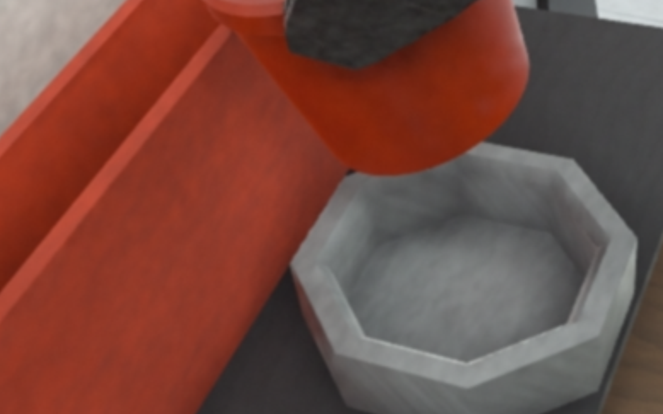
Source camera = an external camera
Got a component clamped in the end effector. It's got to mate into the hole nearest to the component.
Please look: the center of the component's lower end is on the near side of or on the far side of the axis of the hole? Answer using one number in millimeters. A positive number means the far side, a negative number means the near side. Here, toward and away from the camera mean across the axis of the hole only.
-1
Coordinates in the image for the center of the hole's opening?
(461, 250)
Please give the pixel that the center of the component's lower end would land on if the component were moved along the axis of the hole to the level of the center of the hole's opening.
(443, 254)
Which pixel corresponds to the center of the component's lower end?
(425, 96)
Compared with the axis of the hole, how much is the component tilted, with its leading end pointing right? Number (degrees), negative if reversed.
+16.7
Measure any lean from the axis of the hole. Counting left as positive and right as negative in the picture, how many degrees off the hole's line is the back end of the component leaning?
16.7°
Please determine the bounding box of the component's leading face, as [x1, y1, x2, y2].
[326, 22, 530, 178]
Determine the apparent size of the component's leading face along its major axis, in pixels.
220
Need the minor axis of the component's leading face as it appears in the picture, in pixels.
131
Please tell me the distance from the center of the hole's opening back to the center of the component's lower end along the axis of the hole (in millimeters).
34
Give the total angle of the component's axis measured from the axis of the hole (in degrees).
16.7
